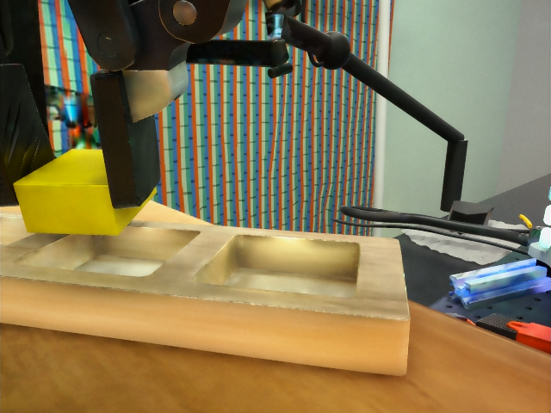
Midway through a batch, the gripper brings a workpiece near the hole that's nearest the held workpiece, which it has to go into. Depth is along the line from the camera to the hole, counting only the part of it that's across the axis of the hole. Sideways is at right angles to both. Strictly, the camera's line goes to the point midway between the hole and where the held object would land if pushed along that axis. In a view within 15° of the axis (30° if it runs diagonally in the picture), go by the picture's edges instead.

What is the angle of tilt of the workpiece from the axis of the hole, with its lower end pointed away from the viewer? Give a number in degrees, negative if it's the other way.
9
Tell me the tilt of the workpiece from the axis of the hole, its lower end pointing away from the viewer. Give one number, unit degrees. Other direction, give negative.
9
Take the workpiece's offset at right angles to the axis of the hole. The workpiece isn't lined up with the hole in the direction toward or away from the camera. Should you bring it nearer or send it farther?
Nearer
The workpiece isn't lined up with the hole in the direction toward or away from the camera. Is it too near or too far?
Too far
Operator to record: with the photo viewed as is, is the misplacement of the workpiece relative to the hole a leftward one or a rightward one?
Leftward
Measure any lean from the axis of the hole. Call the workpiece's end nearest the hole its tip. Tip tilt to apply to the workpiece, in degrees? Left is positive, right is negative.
+6°
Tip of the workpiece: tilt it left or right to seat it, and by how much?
Left by 6°
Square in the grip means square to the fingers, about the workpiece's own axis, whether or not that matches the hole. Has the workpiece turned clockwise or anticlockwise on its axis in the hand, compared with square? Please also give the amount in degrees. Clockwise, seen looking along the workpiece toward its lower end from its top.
0°
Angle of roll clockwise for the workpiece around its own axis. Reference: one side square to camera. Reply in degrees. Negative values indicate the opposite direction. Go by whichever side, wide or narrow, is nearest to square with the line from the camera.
30
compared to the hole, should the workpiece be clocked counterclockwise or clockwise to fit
clockwise
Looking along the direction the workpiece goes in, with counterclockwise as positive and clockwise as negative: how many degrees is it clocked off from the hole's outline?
6°
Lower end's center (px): x=97, y=211
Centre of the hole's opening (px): x=116, y=246
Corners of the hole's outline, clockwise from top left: x=7, y=263, x=94, y=223, x=202, y=232, x=146, y=277
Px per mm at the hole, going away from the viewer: 1.1
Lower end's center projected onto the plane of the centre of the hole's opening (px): x=99, y=231
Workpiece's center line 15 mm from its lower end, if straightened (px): x=93, y=164
